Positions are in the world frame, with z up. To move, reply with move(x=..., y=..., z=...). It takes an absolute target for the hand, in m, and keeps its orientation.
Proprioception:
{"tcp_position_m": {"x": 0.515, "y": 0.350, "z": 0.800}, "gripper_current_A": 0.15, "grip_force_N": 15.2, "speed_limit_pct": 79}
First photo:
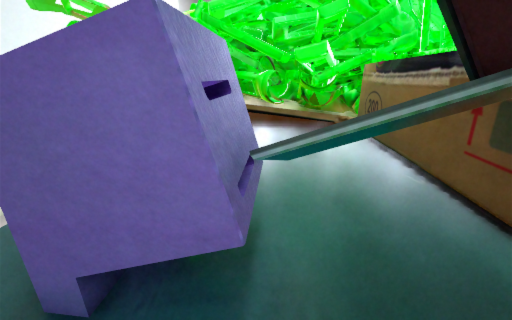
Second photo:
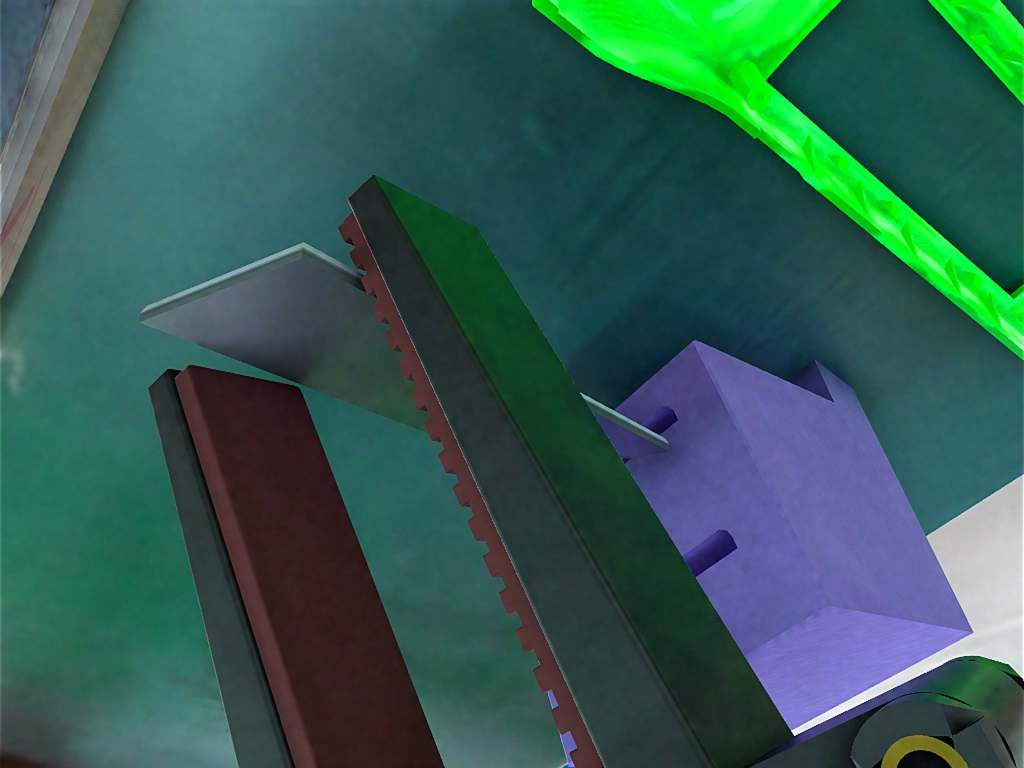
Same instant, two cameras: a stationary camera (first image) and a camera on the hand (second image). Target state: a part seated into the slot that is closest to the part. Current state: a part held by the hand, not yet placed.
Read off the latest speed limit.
79%
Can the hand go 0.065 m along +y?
move(x=0.515, y=0.415, z=0.800)
